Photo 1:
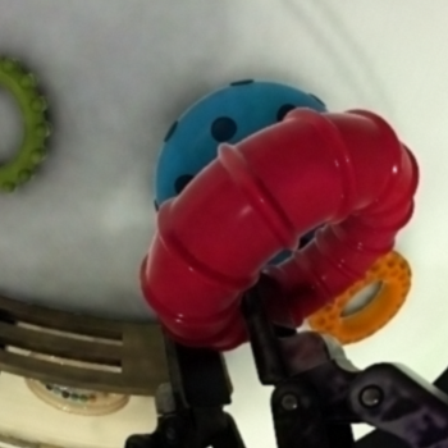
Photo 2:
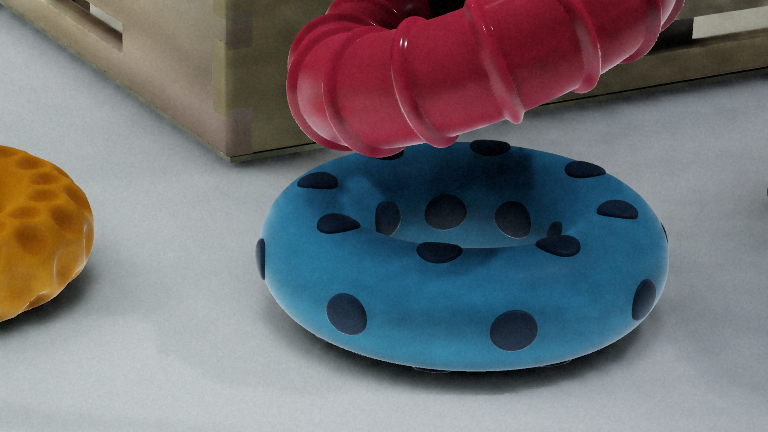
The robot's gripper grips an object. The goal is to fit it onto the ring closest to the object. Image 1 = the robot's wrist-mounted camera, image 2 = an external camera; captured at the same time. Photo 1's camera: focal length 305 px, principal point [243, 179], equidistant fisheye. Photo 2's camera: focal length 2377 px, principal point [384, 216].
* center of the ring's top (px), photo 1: [268, 196]
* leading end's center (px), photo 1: [271, 218]
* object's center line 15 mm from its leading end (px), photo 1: [294, 250]
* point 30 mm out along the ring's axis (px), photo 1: [296, 231]
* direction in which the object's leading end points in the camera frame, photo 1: [-0.44, -0.61, 0.66]
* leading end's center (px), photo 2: [505, 84]
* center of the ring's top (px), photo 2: [467, 191]
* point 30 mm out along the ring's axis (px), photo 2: [471, 69]
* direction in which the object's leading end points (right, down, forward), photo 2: [0.37, 0.89, 0.28]
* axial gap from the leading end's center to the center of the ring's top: 0.0257 m
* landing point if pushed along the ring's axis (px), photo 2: [501, 188]
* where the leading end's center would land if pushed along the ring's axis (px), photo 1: [251, 190]

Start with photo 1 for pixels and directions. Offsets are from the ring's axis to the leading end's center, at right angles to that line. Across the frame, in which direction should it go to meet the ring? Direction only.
right

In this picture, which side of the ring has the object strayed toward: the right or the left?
It has strayed toward the left.

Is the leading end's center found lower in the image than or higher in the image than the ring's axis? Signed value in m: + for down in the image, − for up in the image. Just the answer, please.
-0.0039

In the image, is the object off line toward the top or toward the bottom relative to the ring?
Toward the top

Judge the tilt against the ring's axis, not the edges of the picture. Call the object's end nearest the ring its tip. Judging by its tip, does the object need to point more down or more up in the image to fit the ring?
down

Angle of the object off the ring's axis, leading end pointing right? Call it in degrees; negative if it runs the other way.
-13

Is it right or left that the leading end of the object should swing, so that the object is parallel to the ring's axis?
right

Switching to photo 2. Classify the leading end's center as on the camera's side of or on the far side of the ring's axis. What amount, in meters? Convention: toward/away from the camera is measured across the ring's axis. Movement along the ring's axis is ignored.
0.0034 m to the far side

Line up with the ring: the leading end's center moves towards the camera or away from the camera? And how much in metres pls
0.0034 m towards
